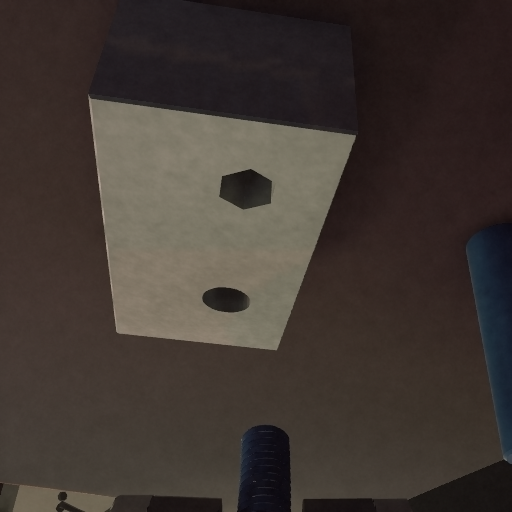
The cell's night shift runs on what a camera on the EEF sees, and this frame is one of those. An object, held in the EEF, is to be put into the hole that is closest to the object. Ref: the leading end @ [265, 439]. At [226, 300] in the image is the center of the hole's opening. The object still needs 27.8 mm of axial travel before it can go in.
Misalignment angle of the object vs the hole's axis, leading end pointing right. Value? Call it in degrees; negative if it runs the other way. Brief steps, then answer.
Leading end at [265, 439]
10 mm back along its center line: [263, 491]
If it were straight, that would be at [263, 503]
The difference has a component of 1.2 px left
At about 6.57 px/mm, that's 1.2 / 6.57 = 0.2 mm
Its back end leans asin(0.2 / 10) = 1° that way, so its leading end points right
Answer: 1
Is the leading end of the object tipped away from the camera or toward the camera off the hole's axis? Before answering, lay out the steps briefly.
If it were straight, the object would be seen about 71° from end-on
It's seen about 48° from end-on
Its back end leans 71 - 48 = 23° toward the camera, so its leading end points away from the camera
Answer: Away
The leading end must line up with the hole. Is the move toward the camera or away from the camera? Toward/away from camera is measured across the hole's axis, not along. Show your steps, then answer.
Leading end at [265, 439], hole at [226, 300]
Gap along the axis ≈ 27.8 mm
Pushed straight in, it lands at [271, 295]
Its miss has a component of 7.8 px toward the camera
Scale that way ≈ 2.71 px/mm
Offset = 7.8 / 2.71 = 2.9 mm
Answer: Away
